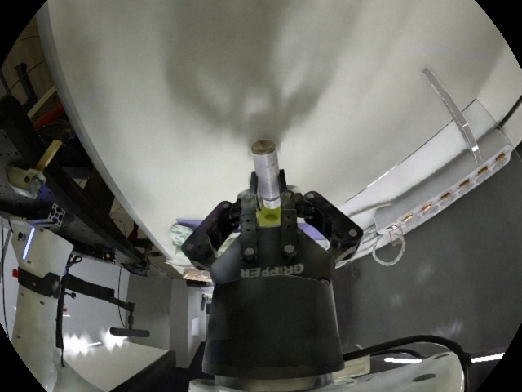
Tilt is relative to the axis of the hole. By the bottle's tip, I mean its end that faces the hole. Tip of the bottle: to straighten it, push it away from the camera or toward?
Away
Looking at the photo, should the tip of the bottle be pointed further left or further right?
It should be pointed further left.
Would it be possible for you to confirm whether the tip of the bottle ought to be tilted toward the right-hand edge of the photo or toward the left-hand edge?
It ought to be tilted toward the left-hand edge.
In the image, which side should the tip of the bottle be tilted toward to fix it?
Left
